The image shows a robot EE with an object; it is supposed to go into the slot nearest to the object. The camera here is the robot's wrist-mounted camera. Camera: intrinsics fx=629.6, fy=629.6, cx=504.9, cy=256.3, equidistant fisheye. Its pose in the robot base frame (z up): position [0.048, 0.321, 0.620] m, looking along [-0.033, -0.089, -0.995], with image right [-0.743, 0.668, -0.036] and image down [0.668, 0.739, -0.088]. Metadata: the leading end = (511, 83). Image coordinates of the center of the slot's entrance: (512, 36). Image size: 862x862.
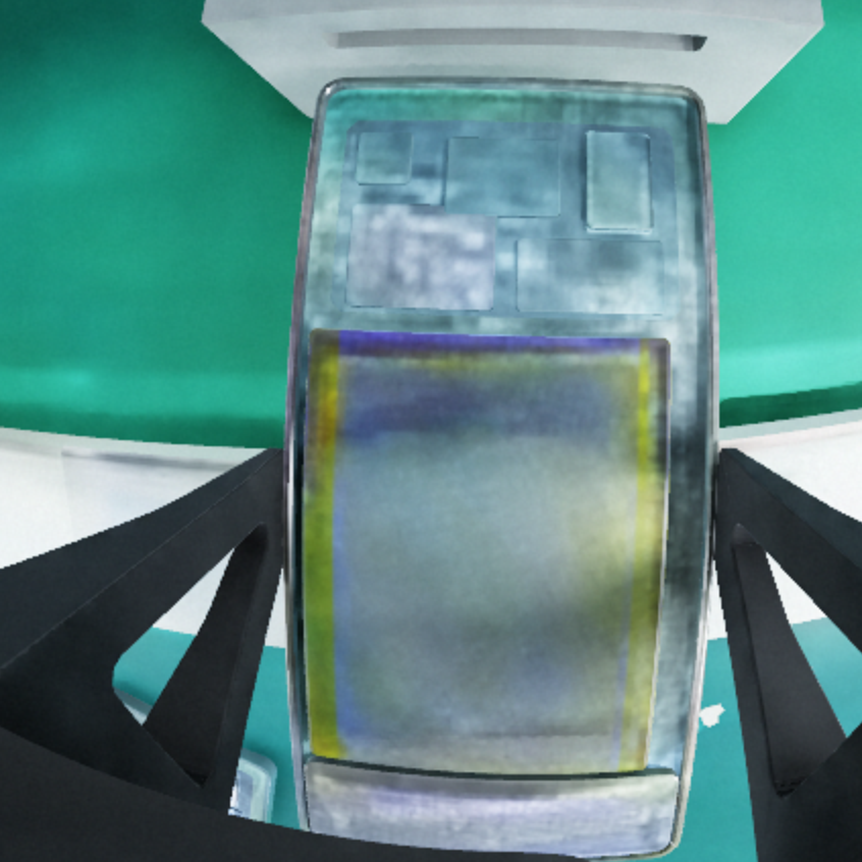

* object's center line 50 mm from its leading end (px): (504, 326)
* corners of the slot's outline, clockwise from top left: (319, 33), (709, 36), (699, 52), (331, 48)
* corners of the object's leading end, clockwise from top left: (327, 75), (696, 84), (687, 100), (336, 92)
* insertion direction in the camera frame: [0.02, -1.00, 0.09]
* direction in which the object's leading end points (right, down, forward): [0.03, -0.97, 0.22]
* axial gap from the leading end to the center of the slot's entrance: 10 mm
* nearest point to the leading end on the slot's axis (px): (511, 79)
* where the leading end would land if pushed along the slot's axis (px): (512, 40)
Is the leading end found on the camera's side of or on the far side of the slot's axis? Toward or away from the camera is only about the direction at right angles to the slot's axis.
far side
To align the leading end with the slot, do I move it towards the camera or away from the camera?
towards
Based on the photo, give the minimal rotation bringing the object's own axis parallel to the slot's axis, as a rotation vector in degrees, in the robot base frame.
[-6, 5, 0]
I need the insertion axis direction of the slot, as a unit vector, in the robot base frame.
[-0.69, -0.73, 0.00]
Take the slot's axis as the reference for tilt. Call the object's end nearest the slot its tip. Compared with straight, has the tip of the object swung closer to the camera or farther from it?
farther
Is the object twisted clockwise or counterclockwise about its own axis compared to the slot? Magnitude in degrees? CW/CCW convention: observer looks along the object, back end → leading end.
clockwise, 2°
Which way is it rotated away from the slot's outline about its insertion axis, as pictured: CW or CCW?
CW
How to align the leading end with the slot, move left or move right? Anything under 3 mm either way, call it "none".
none
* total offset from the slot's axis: 2 mm
